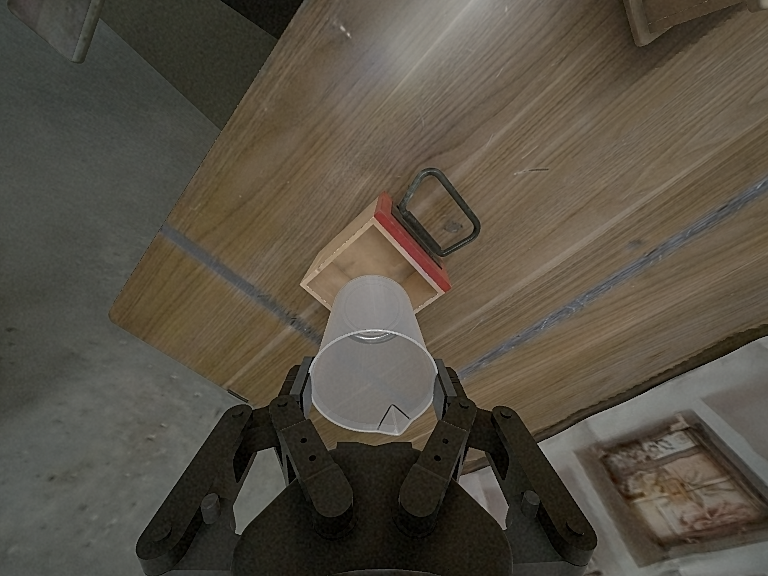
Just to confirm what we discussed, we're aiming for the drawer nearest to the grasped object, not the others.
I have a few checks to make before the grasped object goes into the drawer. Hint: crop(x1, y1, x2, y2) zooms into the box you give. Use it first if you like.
crop(230, 90, 570, 430)
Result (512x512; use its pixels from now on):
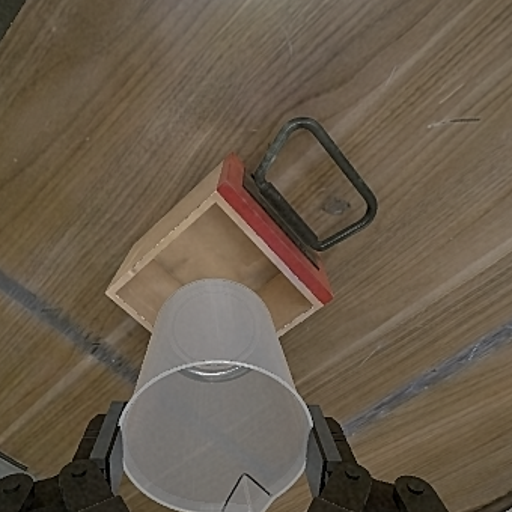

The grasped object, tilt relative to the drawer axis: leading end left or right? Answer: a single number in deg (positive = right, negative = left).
-4

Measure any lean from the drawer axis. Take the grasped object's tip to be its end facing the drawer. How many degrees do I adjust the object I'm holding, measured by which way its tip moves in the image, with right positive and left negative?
4°

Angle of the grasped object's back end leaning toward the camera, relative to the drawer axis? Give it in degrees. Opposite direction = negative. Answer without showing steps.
+7

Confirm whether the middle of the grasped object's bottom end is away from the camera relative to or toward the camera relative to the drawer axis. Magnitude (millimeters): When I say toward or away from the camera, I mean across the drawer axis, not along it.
Toward, 16 mm

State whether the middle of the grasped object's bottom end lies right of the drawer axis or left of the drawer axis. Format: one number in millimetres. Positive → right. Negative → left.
+3
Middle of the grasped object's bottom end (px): [214, 328]
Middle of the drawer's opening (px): [213, 299]
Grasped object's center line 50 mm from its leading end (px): [215, 377]
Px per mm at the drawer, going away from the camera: 1.2
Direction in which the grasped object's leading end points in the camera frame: [-0.05, -0.40, 0.91]
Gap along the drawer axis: 60 mm
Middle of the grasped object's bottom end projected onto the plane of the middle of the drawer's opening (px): [220, 281]
